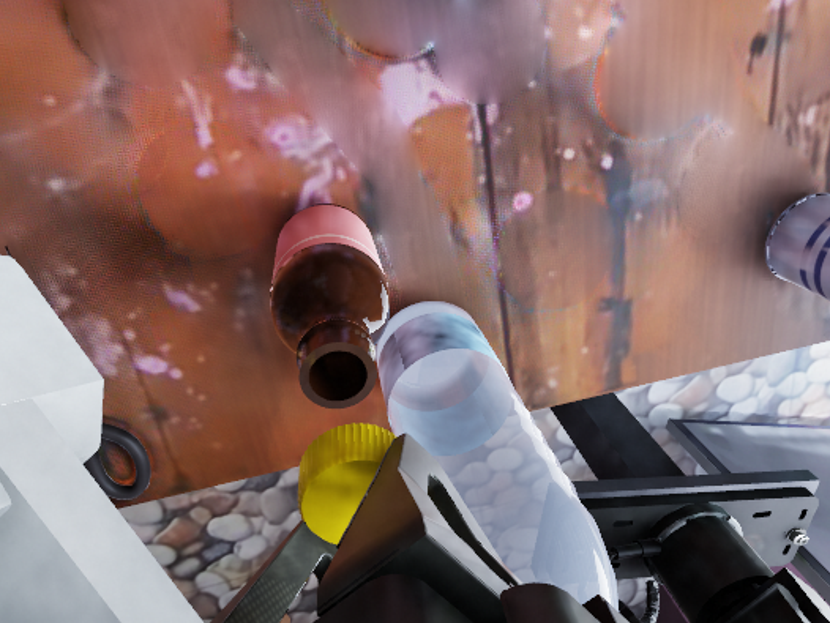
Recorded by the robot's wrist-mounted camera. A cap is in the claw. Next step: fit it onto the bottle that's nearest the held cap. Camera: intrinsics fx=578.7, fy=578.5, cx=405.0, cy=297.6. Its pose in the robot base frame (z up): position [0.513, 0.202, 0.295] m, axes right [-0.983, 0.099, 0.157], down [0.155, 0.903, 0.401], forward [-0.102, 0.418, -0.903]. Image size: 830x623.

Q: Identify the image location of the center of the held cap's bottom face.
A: (355, 468)
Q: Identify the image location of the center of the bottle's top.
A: (338, 376)
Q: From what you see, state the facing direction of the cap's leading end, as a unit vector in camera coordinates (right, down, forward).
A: [-0.13, -0.40, 0.91]
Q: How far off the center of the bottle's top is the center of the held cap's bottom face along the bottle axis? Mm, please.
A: 34 mm
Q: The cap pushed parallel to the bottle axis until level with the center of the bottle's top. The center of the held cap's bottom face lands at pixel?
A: (347, 401)
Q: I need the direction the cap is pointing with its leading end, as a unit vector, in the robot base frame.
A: [-0.03, 0.00, -1.00]
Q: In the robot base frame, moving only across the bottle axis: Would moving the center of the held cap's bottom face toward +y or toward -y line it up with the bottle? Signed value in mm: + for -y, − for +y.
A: 10
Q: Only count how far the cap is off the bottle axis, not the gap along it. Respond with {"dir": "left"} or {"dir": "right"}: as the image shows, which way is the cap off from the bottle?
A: {"dir": "right"}
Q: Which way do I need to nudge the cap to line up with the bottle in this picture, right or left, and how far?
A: Left, 2 mm
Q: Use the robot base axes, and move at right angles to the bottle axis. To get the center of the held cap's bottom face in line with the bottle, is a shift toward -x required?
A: No
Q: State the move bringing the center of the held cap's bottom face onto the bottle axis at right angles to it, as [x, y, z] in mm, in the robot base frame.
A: [1.6, -10.3, 0.0]
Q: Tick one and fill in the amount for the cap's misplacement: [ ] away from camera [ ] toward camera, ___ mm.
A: Away from camera, 10 mm
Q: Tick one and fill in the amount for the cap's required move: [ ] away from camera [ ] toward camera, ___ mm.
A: Toward camera, 10 mm
